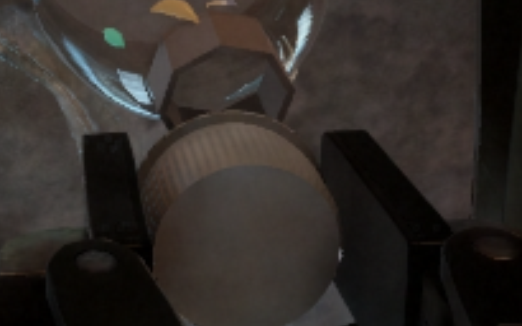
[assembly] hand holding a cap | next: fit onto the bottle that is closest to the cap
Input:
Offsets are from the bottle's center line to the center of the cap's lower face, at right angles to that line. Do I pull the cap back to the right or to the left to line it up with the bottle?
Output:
right

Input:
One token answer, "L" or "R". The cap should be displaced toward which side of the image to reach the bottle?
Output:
R

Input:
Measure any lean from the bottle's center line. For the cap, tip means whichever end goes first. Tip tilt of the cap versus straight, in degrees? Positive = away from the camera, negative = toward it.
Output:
+15°

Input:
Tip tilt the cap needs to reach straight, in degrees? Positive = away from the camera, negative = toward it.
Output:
-15°
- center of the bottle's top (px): x=226, y=102
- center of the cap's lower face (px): x=227, y=202
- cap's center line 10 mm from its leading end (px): x=239, y=233
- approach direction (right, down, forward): [-0.09, -0.47, 0.88]
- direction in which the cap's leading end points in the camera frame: [-0.05, -0.23, 0.97]
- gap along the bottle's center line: 24 mm
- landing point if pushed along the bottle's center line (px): x=197, y=109
